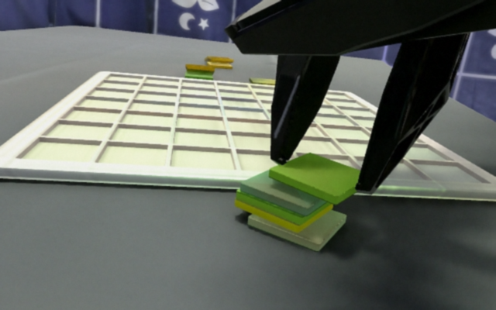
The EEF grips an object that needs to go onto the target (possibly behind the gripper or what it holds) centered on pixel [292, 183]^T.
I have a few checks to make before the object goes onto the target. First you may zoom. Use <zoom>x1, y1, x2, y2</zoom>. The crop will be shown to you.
<zoom>160, 40, 430, 310</zoom>
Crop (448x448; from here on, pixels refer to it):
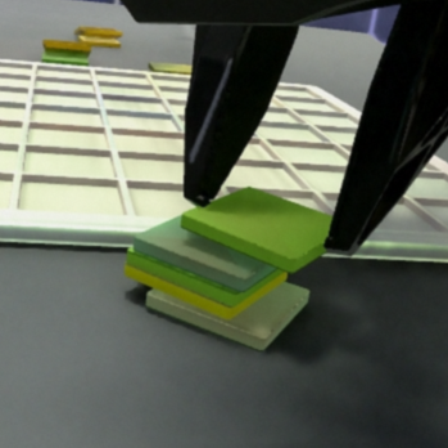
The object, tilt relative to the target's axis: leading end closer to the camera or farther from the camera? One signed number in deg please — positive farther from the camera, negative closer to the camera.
+1.8
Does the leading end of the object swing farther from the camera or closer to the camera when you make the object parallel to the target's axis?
closer
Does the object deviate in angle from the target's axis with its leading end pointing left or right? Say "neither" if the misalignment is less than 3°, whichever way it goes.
neither
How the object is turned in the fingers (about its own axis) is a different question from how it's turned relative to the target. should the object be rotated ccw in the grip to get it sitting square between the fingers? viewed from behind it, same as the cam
yes
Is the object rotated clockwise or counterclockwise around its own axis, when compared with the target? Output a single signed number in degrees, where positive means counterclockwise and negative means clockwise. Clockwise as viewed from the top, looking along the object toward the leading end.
-4.2
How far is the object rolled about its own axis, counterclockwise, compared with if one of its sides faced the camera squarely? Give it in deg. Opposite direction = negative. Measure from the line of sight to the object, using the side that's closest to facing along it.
-26.6
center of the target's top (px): (219, 238)
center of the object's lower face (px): (266, 232)
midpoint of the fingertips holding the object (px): (260, 231)
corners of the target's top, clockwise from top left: (131, 235), (198, 206), (303, 240), (245, 279)
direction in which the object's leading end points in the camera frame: [-0.10, 0.93, 0.36]
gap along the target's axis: 2.9 mm
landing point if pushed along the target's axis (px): (264, 245)
